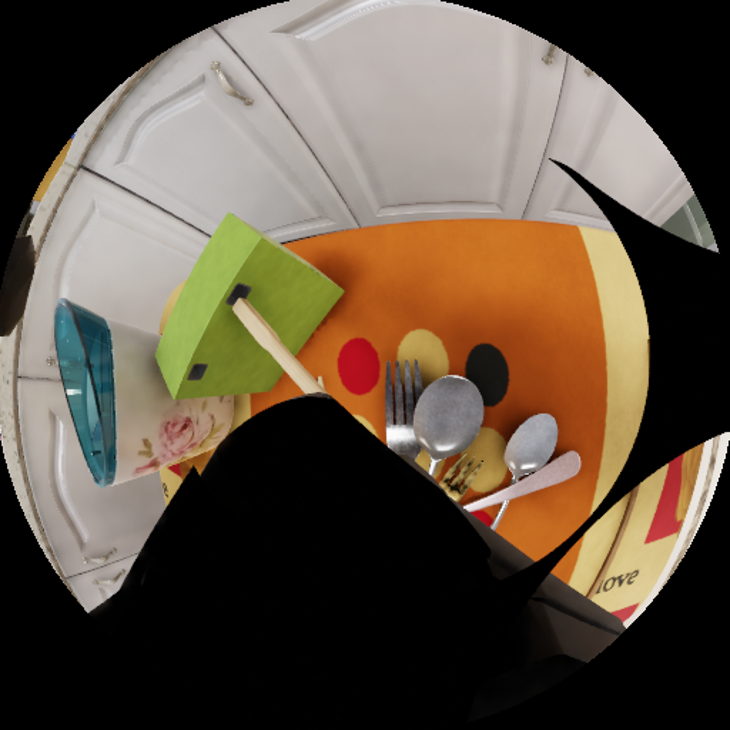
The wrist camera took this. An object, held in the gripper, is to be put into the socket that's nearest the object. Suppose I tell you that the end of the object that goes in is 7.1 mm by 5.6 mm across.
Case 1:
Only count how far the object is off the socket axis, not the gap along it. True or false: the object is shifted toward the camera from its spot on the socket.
False
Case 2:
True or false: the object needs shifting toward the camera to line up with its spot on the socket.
True
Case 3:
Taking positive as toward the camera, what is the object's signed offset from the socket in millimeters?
-2 mm
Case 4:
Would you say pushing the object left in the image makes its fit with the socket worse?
Yes
